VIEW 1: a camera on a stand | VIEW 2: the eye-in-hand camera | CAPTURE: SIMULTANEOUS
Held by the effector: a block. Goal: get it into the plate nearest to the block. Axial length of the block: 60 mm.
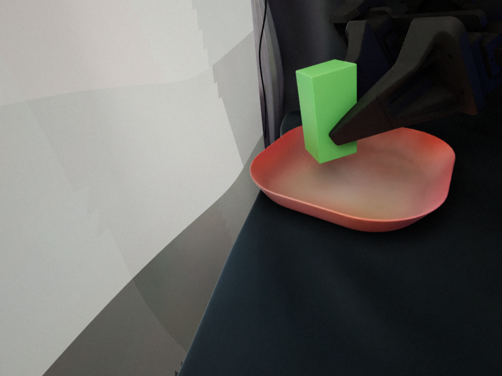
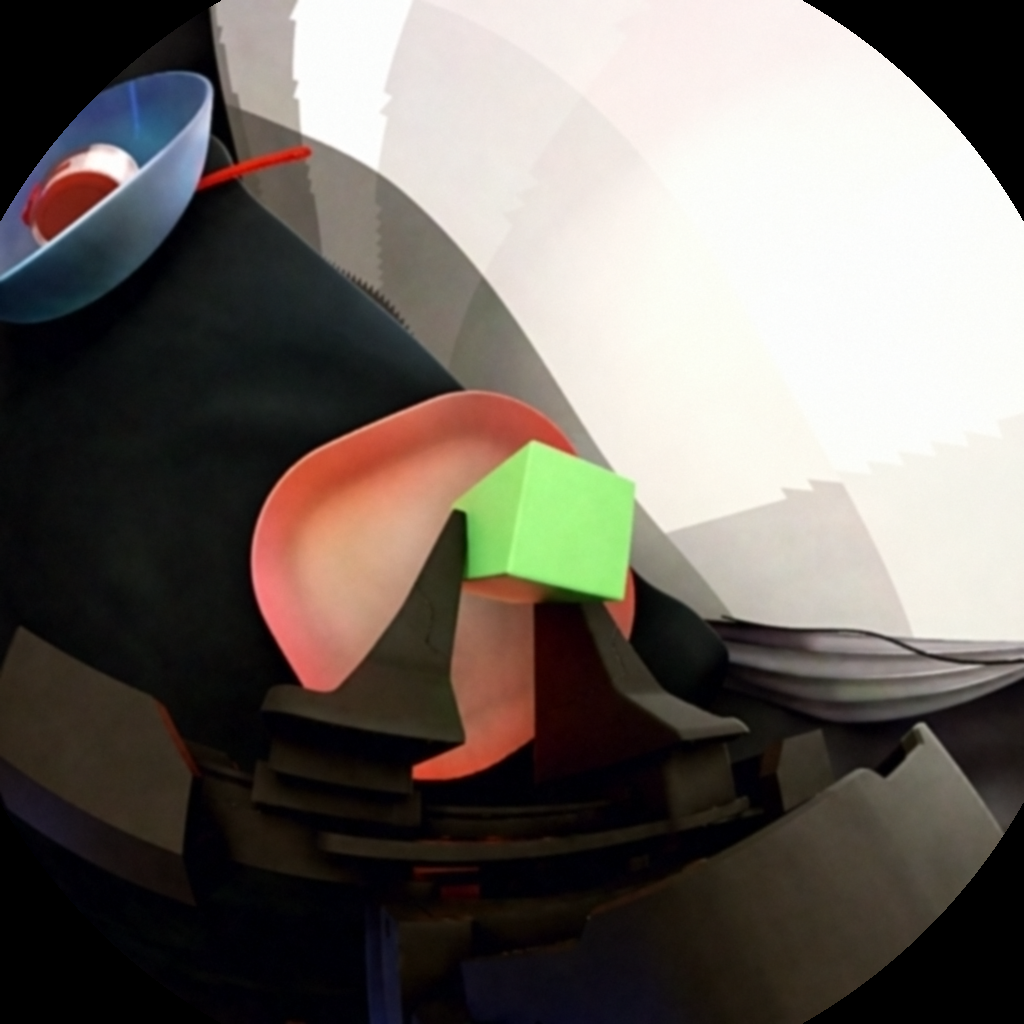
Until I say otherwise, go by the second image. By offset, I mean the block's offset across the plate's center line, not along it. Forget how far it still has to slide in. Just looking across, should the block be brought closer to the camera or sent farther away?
closer
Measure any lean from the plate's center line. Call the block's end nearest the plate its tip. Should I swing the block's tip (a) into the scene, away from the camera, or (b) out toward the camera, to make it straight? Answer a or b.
a
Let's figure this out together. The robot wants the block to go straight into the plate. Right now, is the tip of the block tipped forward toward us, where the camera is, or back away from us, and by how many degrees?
Forward toward us, 2 degrees.
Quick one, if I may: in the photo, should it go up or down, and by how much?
Down, 12 mm
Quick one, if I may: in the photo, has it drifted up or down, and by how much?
Up, 12 mm
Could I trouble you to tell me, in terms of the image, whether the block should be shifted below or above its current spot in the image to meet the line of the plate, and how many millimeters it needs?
Below, 12 mm
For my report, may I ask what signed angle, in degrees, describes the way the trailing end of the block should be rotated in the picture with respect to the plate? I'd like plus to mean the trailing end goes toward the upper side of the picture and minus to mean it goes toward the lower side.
-5°
